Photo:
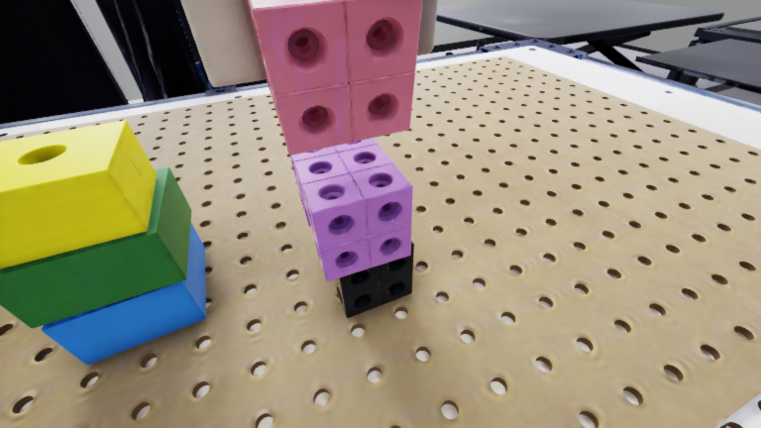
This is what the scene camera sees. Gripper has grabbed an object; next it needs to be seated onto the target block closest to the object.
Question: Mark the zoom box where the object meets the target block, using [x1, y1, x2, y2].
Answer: [180, 0, 550, 370]
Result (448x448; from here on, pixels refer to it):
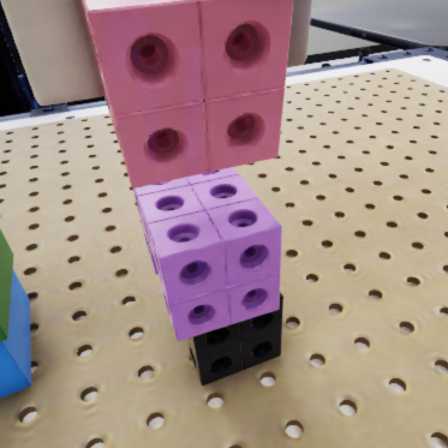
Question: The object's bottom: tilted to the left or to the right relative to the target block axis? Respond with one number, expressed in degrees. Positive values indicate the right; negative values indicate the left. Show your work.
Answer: Bottom at [179, 116]
30 mm back along its center line: [167, 7]
If it were straight, that would be at [164, 2]
The difference has a component of 2.5 px to the right
At about 3.91 px/mm, that's 2.5 / 3.91 = 0.6 mm
Its tail end leans asin(0.6 / 30) = 1° that way, so its bottom points to the left
Answer: -1
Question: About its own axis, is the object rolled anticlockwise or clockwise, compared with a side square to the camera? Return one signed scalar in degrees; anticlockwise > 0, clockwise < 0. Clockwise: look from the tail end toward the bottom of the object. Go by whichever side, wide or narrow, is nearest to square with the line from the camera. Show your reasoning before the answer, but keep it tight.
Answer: Across its bottom, its midline runs from [114, 128] to [240, 106]
Square to the camera, that would run from [113, 121] to [243, 112]
So it's rolled about 11° anticlockwise
Answer: 11
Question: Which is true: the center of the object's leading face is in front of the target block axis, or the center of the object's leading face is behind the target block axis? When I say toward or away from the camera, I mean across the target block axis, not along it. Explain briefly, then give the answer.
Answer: Bottom at [179, 116], target block at [197, 196]
Gap along the axis ≈ 30.5 mm
Pushed straight on, it lands at [191, 201]
Its miss has a component of 3.9 px toward the viewer
Scale that way ≈ 1.41 px/mm
Offset = 3.9 / 1.41 = 2.8 mm
Answer: in front
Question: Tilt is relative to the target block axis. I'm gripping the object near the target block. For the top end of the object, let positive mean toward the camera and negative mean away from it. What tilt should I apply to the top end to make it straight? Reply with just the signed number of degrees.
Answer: -10
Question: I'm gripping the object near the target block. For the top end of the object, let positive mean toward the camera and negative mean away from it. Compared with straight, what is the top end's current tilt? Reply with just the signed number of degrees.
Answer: 10
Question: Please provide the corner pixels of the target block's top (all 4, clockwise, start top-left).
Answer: [128, 173], [224, 154], [283, 226], [157, 259]
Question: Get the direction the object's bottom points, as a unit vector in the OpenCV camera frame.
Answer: [-0.02, 0.65, 0.76]
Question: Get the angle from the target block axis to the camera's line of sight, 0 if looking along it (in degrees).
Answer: 60°
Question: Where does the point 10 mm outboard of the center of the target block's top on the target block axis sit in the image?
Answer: [194, 172]
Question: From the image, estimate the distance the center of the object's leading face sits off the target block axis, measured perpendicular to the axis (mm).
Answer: 3.6 mm
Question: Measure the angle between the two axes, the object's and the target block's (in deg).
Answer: 10°
